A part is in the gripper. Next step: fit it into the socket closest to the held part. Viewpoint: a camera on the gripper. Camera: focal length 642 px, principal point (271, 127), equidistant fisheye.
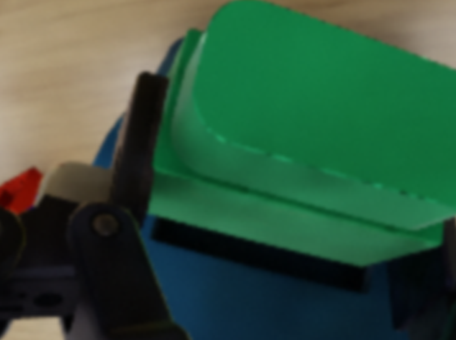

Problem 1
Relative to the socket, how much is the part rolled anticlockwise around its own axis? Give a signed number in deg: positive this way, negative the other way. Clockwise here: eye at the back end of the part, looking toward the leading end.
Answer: +4
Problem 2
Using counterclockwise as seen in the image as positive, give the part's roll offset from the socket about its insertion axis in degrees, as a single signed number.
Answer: 4
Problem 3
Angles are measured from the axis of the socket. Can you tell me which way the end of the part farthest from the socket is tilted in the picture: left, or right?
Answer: Right
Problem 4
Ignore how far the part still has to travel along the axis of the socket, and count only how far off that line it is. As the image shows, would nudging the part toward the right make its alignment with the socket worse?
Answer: No
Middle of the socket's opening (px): (272, 214)
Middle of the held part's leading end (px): (263, 181)
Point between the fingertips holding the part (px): (285, 136)
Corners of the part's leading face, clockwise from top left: (159, 92), (379, 158), (364, 267), (128, 208)
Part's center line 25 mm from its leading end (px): (297, 155)
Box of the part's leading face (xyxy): [128, 92, 379, 267]
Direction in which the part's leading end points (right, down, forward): [-0.32, 0.31, 0.90]
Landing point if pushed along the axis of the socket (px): (253, 213)
